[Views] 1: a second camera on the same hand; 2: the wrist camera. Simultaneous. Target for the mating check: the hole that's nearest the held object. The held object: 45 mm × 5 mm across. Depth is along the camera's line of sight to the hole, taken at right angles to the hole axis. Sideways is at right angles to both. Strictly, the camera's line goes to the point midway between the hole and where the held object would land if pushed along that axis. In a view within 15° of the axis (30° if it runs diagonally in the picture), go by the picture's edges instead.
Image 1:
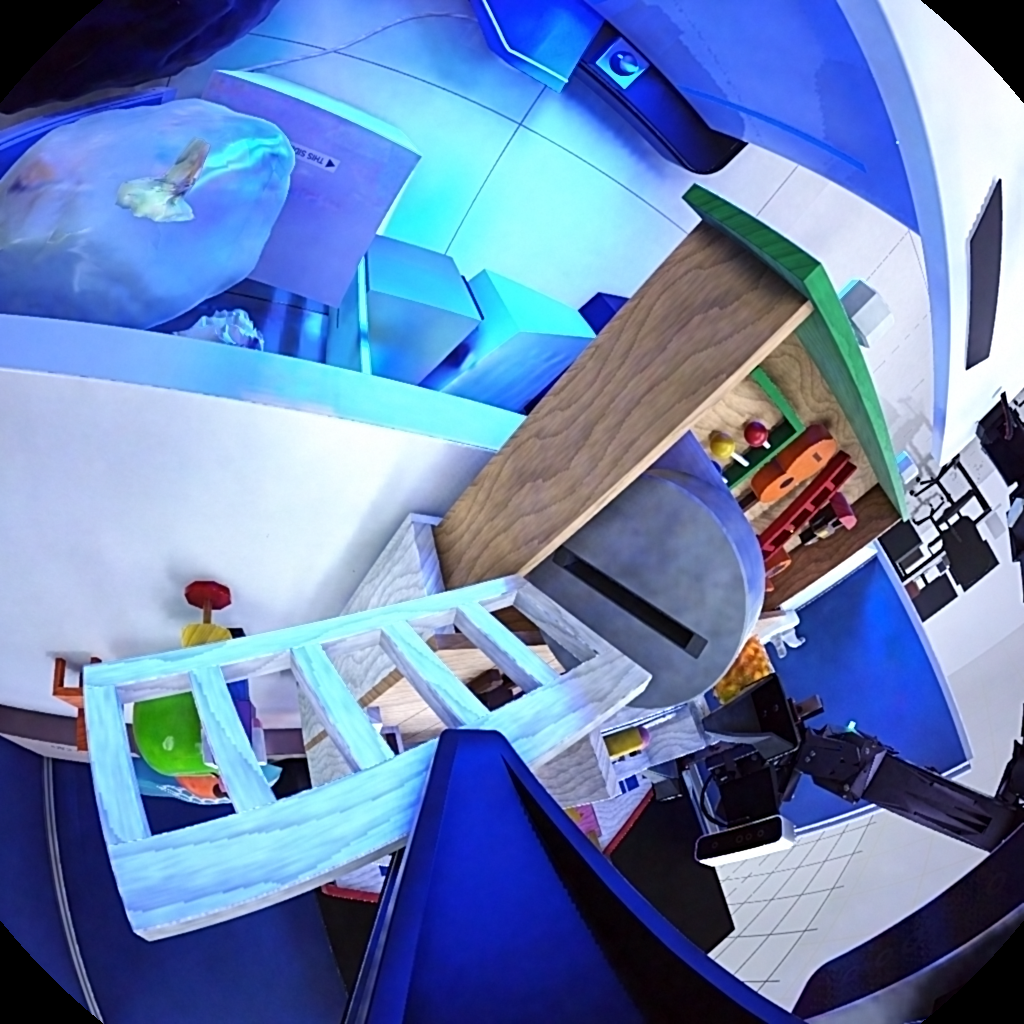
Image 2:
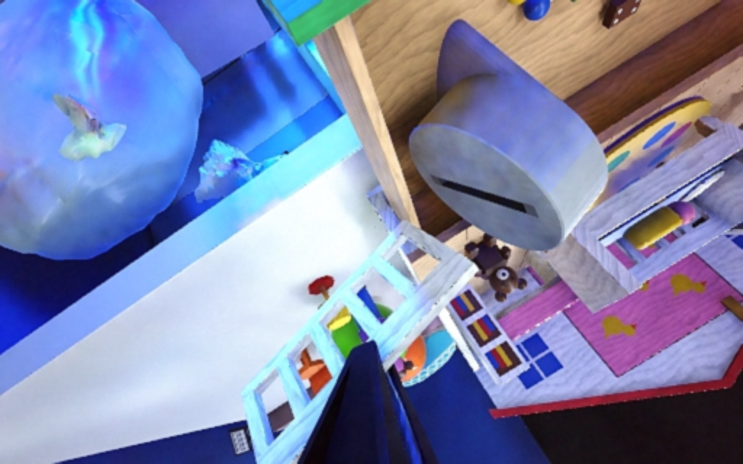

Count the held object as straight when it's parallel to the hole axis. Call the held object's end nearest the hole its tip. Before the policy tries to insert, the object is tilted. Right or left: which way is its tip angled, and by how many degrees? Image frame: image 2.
Right, 3 degrees
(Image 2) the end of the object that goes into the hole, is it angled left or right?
right
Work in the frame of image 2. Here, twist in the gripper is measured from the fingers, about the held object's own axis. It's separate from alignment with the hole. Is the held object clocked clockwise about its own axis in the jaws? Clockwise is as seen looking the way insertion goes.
No
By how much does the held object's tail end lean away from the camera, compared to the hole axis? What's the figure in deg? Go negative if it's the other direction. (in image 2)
3
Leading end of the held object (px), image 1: [576, 628]
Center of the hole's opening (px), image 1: [625, 598]
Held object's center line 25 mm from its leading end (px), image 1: [504, 660]
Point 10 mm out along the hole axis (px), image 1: [608, 608]
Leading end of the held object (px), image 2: [437, 241]
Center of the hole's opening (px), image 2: [476, 193]
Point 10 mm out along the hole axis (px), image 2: [461, 211]
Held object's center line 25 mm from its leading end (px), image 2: [394, 286]
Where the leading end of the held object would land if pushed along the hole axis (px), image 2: [477, 193]
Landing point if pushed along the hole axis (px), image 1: [625, 599]
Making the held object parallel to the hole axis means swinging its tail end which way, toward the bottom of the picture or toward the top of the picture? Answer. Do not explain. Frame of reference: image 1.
Down
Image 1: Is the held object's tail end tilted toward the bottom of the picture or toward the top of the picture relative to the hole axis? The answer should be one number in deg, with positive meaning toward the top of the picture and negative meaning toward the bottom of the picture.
3
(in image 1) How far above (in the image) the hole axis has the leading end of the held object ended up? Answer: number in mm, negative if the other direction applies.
0
